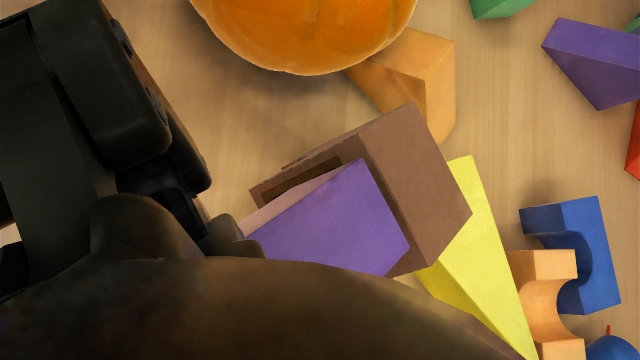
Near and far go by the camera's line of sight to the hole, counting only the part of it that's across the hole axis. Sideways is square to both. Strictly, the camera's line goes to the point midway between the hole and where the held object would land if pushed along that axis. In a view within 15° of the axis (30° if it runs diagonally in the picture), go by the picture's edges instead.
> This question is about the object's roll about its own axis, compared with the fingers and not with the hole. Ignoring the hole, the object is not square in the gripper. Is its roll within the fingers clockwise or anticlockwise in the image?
Anticlockwise

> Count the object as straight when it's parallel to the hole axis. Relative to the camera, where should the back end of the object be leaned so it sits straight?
Toward the camera

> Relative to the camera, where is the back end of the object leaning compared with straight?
Away from the camera

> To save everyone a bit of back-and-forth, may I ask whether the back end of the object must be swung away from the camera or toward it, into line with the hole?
Toward

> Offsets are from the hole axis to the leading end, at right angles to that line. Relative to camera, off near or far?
Near

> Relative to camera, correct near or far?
Far
